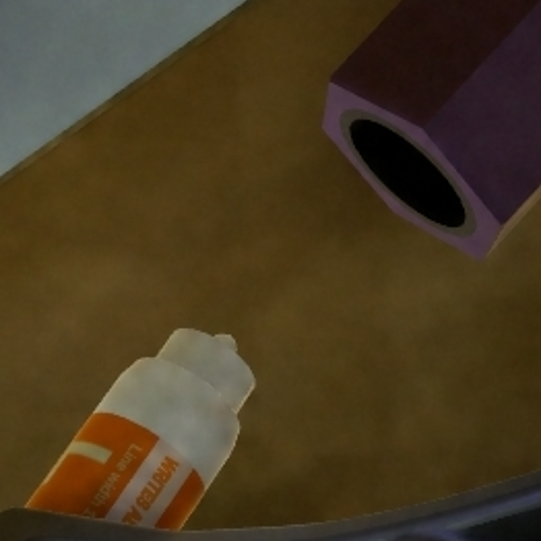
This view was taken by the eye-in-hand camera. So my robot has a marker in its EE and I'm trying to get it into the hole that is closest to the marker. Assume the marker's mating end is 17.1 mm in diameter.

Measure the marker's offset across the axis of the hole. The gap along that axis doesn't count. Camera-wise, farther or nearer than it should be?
Nearer

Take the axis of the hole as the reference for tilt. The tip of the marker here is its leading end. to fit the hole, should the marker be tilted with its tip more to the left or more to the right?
right

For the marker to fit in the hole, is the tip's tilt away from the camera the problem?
Yes
